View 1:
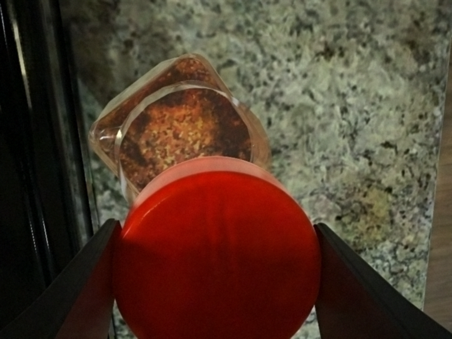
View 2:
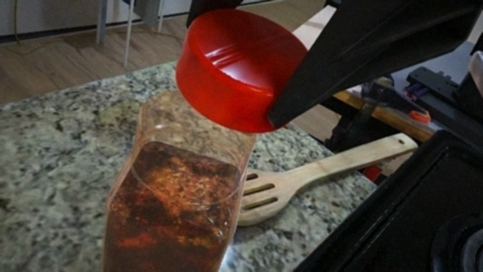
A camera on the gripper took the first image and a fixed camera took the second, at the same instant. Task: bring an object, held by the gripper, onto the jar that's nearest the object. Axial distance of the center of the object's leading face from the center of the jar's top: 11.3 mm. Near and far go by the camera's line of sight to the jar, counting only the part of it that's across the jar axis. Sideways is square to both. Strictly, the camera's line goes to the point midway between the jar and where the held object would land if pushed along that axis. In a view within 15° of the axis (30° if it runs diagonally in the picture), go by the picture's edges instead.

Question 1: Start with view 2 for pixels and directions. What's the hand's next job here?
Swing the object's back end 4° left and 7° farther from the camera, pivoting on its leading end. Move the object 11.6 mm left and 19.5 mm closer to the camera. Then guide it straight on.
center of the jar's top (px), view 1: [198, 168]
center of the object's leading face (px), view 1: [214, 245]
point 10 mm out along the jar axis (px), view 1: [203, 176]
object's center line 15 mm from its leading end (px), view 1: [218, 266]
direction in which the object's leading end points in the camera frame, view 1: [-0.10, -0.19, 0.98]
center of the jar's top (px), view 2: [199, 122]
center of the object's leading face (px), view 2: [238, 86]
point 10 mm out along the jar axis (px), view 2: [204, 103]
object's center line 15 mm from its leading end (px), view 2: [249, 59]
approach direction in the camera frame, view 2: [-0.27, 0.75, 0.60]
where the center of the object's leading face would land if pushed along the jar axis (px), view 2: [231, 106]
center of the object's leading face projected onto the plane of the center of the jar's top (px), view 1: [208, 231]
